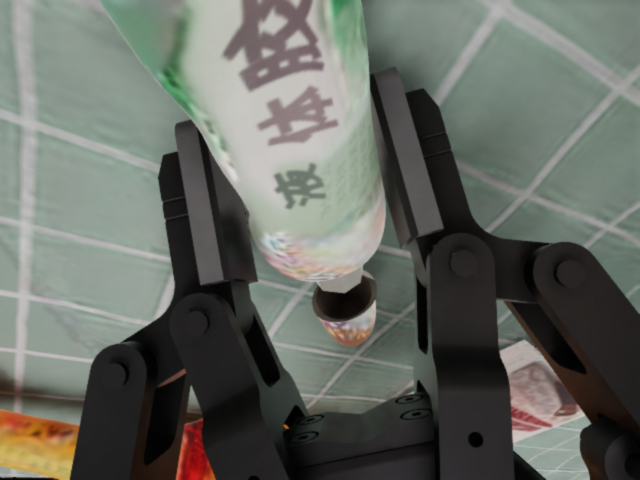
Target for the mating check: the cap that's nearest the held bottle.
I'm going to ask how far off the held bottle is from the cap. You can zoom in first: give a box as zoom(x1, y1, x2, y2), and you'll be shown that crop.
zoom(160, 90, 470, 400)
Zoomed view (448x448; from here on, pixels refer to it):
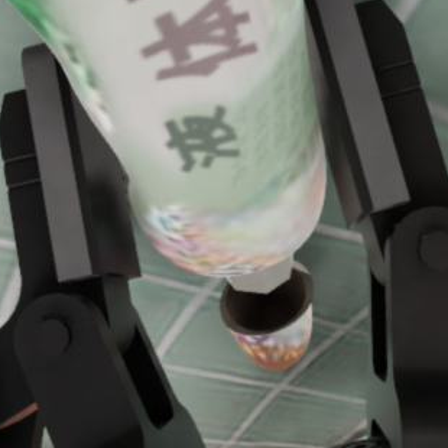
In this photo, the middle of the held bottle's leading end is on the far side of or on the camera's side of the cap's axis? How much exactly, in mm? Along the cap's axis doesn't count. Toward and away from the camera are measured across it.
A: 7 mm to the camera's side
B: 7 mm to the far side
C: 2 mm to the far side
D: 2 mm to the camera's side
C
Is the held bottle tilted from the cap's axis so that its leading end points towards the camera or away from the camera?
away
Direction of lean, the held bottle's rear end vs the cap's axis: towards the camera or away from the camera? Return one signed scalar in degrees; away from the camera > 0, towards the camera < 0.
-9
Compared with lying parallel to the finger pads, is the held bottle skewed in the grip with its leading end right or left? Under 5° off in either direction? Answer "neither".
neither
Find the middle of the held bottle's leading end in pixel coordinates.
(259, 257)
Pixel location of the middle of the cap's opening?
(265, 295)
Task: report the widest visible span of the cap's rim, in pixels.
82
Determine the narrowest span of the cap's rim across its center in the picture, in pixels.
66
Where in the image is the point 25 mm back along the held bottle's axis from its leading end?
(235, 192)
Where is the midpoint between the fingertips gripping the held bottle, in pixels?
(195, 64)
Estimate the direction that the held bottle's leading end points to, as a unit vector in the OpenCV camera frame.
[0.22, 0.55, 0.81]
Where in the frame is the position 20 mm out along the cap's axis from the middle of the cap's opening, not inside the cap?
(243, 241)
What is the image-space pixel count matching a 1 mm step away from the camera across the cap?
3.4
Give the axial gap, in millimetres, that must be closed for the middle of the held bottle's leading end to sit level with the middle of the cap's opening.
11 mm
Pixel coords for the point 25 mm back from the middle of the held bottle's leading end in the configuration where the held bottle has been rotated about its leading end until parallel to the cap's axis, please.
(229, 178)
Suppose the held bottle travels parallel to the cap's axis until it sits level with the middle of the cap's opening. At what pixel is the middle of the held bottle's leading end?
(269, 285)
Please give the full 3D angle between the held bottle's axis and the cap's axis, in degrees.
9
